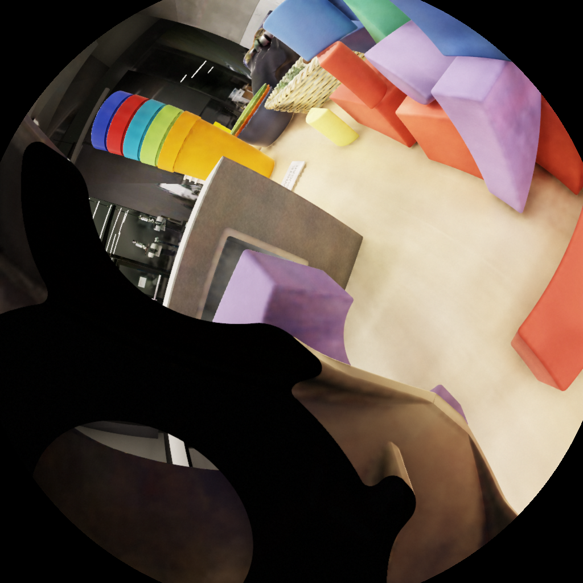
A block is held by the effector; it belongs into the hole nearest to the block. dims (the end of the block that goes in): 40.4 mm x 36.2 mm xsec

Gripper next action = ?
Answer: Swing the block's rear end 3.8° left and 23.3° up in the image, pivoting on its leading end. Roll it 3.6° clockwise, as seen from its rear end. Move the block 1.1 mm right and 1.1 mm down in the image. Then slide it straight in.
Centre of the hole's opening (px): [252, 297]
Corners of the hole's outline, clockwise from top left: [227, 235], [303, 265], [272, 346], [196, 334]
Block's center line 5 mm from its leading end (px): [269, 315]
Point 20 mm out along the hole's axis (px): [272, 313]
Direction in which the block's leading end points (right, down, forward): [-0.52, -0.60, 0.61]
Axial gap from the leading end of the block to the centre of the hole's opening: 15.0 mm
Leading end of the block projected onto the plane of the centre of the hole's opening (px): [249, 295]
